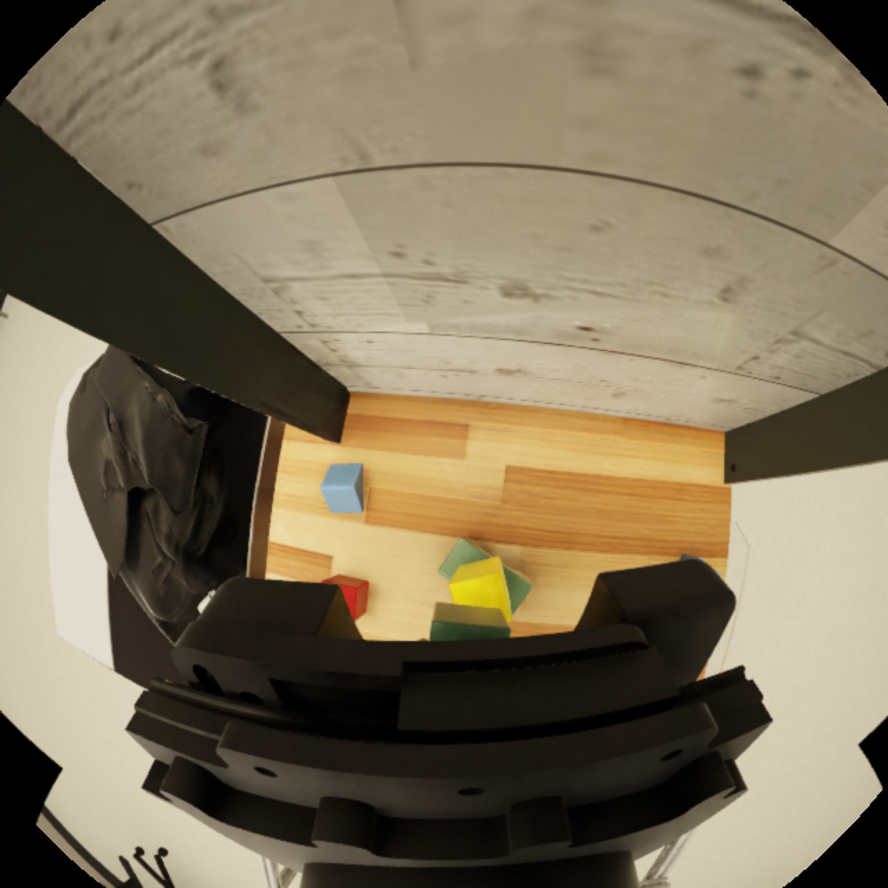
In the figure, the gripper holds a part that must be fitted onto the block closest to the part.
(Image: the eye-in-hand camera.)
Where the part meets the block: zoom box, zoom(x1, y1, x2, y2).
zoom(360, 550, 540, 730)
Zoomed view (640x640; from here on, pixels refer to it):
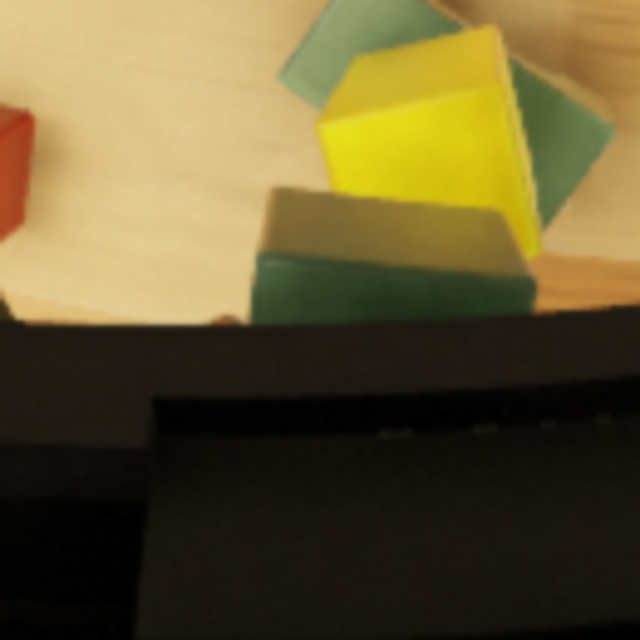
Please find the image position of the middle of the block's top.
(428, 190)
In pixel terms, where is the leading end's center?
(372, 305)
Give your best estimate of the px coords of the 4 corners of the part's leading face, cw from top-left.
(269, 182), (507, 207), (472, 418), (240, 394)
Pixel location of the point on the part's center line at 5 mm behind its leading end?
(374, 318)
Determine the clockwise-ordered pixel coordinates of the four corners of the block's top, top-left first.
(312, 121), (501, 78), (543, 257), (356, 296)
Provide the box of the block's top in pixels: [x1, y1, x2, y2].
[312, 78, 543, 296]
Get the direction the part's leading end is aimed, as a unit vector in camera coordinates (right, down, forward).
[0.02, 0.16, 0.99]
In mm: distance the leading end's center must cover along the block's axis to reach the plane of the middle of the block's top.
Hard to tell at this size: roughly 31 to 53 mm. A closer look would help.
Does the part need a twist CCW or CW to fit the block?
It needs a 20.8° twist CCW.
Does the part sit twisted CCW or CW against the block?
It sits twisted 20.8° CW.
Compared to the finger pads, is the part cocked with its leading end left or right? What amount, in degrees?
left, 0.1°
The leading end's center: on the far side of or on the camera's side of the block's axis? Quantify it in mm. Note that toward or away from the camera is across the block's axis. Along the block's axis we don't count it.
far side, 6.6 mm
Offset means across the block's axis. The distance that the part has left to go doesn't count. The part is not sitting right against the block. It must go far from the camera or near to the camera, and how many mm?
Near to the camera, by 6.6 mm.
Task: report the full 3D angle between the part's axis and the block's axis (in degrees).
6.6°
